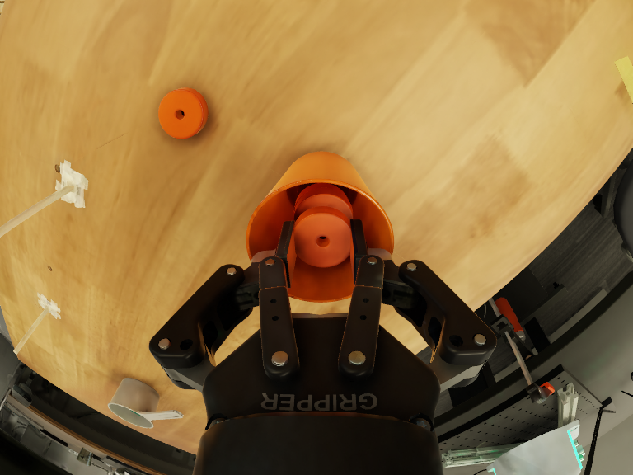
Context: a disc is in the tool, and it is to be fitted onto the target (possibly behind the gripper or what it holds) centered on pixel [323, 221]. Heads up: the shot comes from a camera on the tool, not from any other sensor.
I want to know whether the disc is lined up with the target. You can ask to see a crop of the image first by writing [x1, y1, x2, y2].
[270, 160, 380, 270]
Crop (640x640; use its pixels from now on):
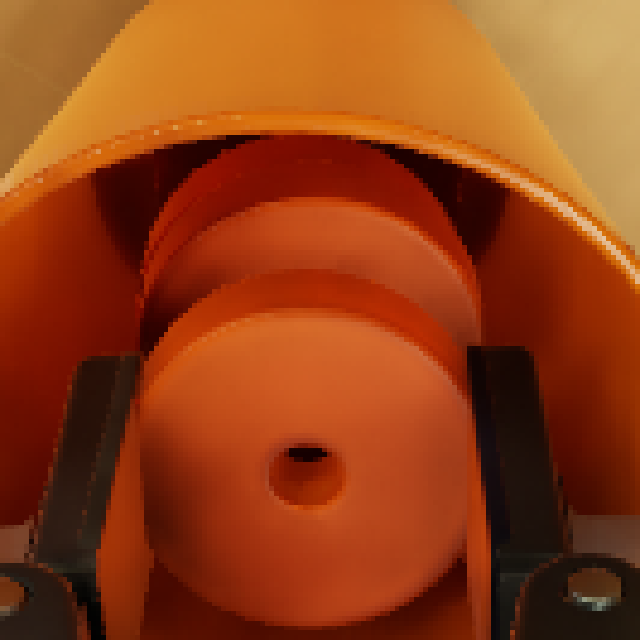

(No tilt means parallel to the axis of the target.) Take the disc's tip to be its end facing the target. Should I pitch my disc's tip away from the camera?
No.

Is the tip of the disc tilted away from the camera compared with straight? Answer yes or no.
yes

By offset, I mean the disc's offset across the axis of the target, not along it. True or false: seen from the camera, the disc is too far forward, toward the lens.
False

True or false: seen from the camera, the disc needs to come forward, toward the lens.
True

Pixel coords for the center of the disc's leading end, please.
[307, 430]

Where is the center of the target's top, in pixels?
[311, 358]

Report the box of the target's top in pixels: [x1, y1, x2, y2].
[134, 198, 487, 504]

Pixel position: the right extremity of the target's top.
[489, 362]

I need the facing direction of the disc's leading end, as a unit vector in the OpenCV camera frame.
[0.03, -0.48, 0.88]

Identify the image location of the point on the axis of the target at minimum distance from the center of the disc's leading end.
[311, 374]

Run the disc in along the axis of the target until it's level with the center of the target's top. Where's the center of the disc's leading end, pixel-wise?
[308, 413]

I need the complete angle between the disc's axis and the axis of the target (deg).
4°
